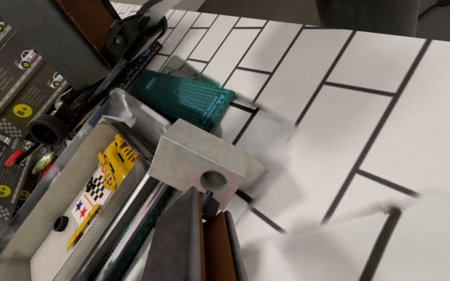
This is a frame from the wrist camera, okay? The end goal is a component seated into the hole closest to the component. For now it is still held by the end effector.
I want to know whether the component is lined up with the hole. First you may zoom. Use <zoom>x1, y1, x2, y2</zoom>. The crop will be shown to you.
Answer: <zoom>180, 140, 280, 240</zoom>
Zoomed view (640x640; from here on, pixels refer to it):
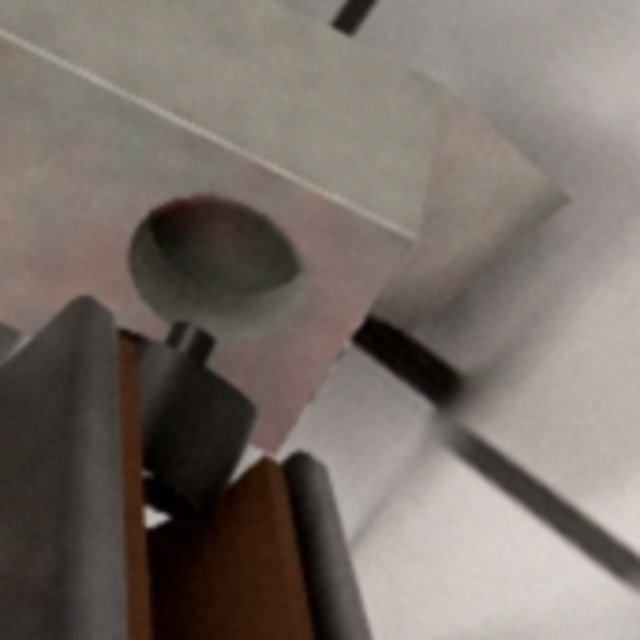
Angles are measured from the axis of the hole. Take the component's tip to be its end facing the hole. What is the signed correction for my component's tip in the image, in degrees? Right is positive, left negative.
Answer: -7°
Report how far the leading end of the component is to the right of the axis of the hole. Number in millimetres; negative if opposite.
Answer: 0.3
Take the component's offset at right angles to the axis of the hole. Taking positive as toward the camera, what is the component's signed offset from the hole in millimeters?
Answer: +8.0 mm
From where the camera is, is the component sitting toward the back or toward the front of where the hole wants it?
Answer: front
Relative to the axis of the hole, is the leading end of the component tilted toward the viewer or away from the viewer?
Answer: toward
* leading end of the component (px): (195, 333)
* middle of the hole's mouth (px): (214, 271)
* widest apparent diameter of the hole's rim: 179 px
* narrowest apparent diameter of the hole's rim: 142 px
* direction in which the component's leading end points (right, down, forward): [0.43, -0.77, 0.47]
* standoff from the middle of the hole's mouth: 18.5 mm
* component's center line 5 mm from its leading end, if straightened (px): (181, 372)
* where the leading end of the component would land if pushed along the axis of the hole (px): (241, 209)
